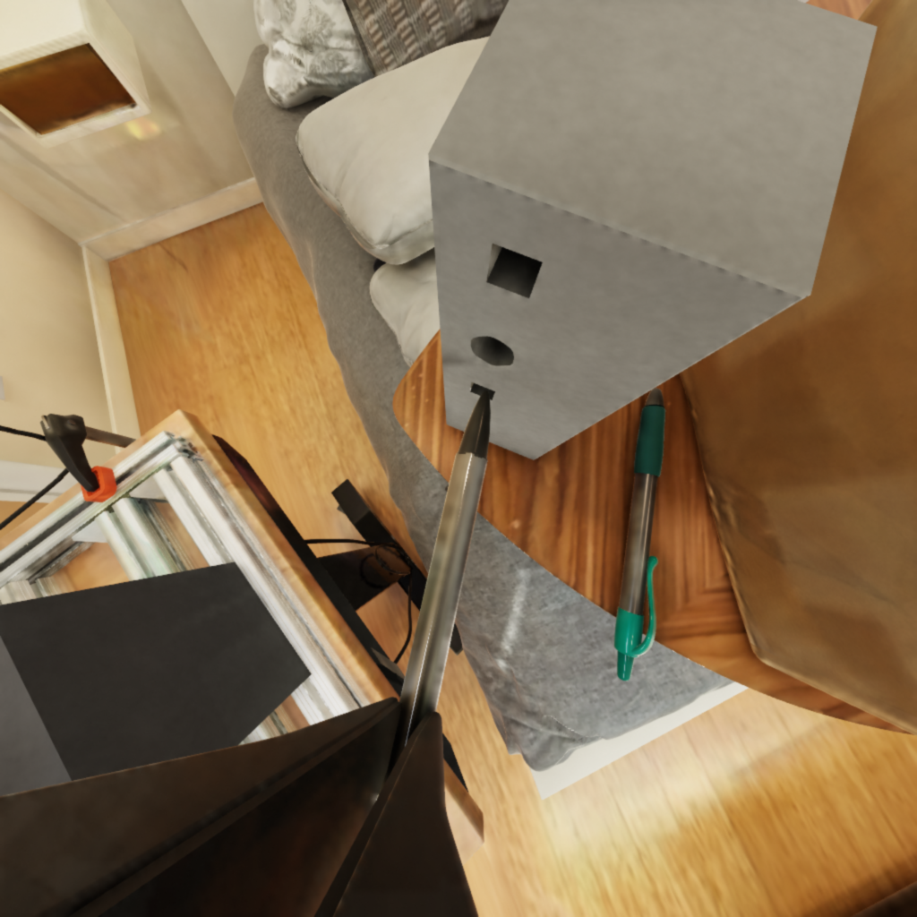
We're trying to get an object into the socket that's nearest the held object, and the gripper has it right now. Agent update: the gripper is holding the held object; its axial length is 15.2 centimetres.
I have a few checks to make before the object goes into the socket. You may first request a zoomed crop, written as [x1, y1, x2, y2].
[360, 300, 590, 530]
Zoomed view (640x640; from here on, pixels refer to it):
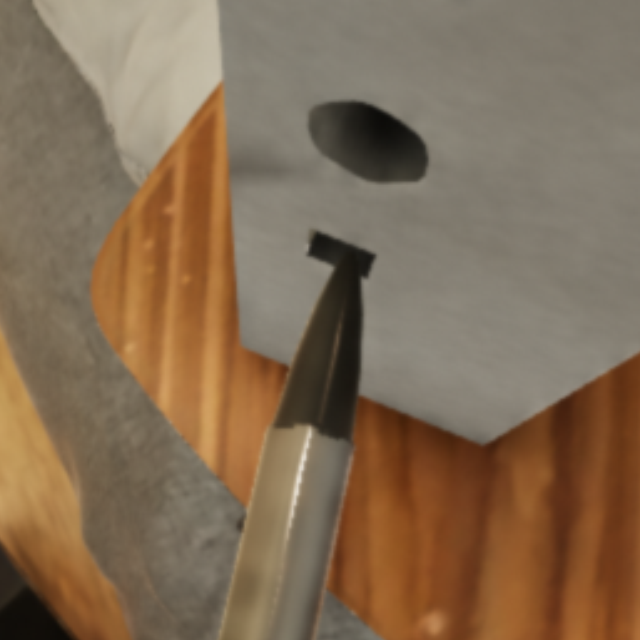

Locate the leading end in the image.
(350, 255)

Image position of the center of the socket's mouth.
(367, 145)

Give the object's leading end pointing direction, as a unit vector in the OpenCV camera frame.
[0.22, -0.95, 0.21]

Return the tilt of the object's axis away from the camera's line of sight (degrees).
65°

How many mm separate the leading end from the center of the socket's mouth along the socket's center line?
7 mm

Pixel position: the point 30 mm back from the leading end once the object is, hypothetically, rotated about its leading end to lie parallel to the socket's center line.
(229, 543)

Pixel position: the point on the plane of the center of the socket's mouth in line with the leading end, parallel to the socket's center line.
(376, 195)

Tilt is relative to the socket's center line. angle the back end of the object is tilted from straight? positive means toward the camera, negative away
+3°

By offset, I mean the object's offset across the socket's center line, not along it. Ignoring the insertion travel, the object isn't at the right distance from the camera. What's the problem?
It's too far from the camera.

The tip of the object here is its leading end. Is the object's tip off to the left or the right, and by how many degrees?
The left, 10°

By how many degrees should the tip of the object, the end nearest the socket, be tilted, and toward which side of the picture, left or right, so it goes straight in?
10° to the right
